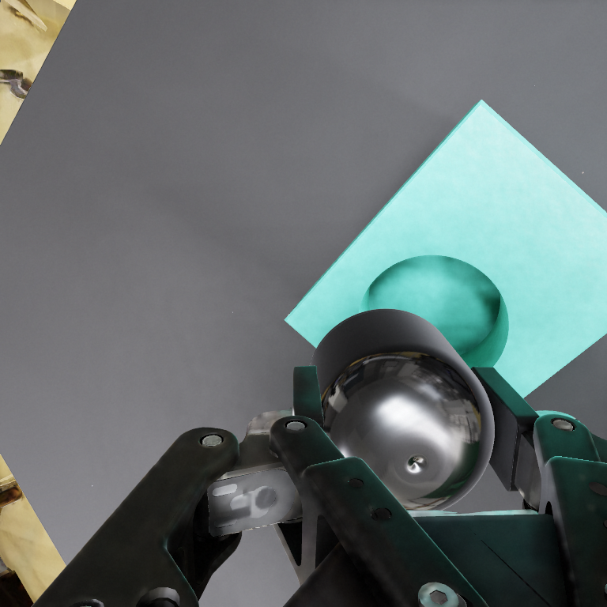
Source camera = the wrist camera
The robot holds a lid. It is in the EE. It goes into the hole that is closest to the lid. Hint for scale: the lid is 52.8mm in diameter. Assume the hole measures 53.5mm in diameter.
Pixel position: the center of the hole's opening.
(430, 326)
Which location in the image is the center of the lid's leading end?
(381, 379)
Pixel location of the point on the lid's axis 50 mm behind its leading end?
(413, 458)
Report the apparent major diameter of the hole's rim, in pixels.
151 px
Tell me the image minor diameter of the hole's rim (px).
137 px
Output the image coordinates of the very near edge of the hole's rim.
(443, 255)
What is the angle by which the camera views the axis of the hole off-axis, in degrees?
21°
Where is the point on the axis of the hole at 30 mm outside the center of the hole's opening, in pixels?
(428, 360)
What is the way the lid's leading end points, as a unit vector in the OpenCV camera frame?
[-0.02, -0.27, 0.96]
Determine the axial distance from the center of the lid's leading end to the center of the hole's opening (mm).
15.6 mm
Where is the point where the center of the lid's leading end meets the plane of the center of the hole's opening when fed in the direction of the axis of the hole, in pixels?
(386, 361)
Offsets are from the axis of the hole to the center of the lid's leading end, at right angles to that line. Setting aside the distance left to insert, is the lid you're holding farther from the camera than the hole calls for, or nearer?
Farther
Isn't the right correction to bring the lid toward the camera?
Yes
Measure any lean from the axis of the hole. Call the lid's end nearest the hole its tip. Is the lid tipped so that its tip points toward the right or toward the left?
Its tip points toward the left.
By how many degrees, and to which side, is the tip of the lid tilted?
15° to the left
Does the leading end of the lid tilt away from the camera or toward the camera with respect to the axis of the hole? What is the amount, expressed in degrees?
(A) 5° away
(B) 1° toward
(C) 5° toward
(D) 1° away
A
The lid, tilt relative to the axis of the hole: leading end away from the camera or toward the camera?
Away
